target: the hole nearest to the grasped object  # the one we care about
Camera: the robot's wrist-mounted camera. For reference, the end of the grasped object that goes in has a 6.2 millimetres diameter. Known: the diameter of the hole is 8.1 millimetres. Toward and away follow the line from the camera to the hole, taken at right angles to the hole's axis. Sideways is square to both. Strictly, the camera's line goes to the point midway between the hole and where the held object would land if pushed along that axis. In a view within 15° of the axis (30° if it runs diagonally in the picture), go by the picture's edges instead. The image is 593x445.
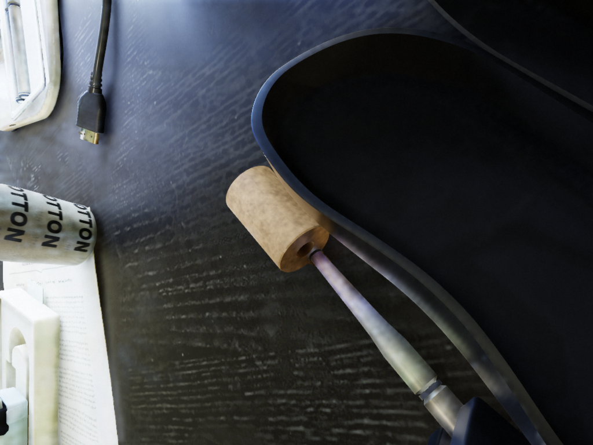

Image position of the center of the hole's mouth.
(305, 249)

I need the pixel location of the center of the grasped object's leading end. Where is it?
(314, 254)

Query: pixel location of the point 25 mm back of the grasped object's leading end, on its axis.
(357, 304)

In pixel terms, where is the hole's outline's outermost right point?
(313, 242)

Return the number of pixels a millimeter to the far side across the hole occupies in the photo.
1.1

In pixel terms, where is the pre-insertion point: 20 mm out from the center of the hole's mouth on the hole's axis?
(340, 289)

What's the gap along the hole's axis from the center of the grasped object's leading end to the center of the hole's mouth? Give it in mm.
0 mm

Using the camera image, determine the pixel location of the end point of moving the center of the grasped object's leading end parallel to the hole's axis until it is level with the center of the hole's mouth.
(314, 253)

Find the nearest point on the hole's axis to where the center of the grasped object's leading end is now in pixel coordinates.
(305, 250)

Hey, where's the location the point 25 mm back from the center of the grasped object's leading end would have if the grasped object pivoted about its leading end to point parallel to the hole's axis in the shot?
(358, 302)

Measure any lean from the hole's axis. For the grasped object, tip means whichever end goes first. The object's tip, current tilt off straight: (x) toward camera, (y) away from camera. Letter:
x

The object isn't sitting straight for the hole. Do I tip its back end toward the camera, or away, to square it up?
Toward

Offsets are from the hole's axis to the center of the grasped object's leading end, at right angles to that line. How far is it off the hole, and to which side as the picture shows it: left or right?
2 mm to the right

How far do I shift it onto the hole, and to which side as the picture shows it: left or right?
2 mm to the left

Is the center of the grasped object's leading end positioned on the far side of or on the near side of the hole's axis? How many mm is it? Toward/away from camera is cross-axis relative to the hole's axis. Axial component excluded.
8 mm to the far side

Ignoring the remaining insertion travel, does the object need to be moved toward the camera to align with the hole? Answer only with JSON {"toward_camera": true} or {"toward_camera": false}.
{"toward_camera": true}

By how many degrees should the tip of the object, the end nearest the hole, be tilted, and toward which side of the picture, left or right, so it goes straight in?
2° to the left
